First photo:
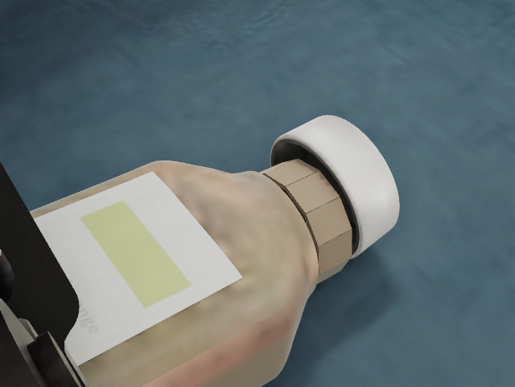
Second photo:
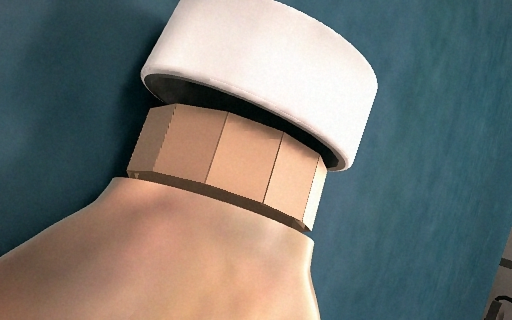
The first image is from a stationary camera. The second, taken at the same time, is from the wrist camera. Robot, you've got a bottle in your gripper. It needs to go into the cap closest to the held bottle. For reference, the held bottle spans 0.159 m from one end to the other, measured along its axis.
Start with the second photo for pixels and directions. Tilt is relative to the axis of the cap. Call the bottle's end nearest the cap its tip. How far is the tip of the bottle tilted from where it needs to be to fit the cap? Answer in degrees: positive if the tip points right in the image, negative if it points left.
-5.6°

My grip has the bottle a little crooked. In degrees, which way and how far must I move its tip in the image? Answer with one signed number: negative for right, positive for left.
-5.6°

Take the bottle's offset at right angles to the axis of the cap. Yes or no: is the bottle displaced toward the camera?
No

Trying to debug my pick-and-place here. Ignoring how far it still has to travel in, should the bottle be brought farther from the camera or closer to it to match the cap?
Closer

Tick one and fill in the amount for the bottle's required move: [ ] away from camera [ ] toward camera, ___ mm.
Toward camera, 4 mm

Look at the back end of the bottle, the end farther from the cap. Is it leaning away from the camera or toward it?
Toward it

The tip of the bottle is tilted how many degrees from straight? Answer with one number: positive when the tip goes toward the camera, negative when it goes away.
-6.6°
